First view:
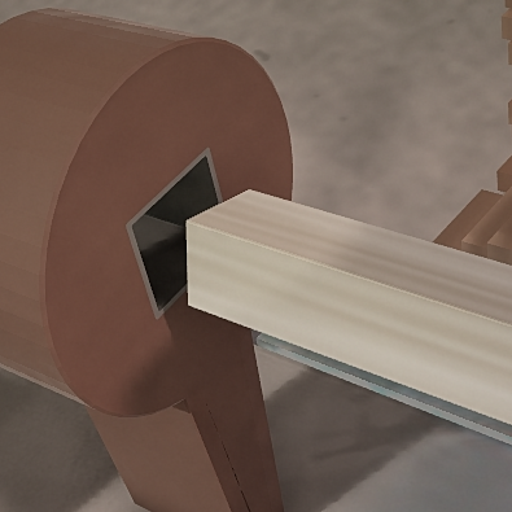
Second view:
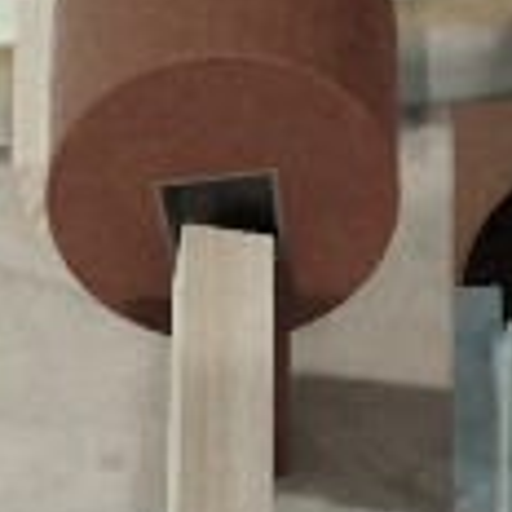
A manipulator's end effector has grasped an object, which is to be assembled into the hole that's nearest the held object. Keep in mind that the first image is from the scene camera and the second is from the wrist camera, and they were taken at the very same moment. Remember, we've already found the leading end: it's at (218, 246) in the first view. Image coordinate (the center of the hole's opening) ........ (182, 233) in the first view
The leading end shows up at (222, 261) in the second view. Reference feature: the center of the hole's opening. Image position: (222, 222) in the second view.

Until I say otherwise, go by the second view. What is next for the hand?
Twist the object 18 degrees counterclockwise, as seen from its back end. Then slide it straight in.
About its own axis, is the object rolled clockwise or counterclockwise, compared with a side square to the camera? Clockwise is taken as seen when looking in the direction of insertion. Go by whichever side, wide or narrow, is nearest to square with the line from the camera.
clockwise
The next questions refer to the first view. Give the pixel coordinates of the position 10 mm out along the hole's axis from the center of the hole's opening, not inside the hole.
(225, 247)
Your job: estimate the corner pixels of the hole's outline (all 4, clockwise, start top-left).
(131, 225), (206, 154), (228, 240), (158, 312)
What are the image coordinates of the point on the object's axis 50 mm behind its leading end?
(467, 328)
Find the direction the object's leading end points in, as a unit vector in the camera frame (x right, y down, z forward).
[-0.78, -0.28, 0.56]
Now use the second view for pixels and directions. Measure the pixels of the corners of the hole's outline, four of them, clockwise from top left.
(159, 186), (271, 173), (279, 256), (177, 267)
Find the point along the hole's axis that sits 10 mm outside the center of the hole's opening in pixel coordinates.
(221, 267)
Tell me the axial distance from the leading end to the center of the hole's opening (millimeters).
8.3 mm
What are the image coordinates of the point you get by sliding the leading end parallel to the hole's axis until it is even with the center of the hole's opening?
(222, 224)
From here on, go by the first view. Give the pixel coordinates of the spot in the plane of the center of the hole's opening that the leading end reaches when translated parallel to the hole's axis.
(183, 235)
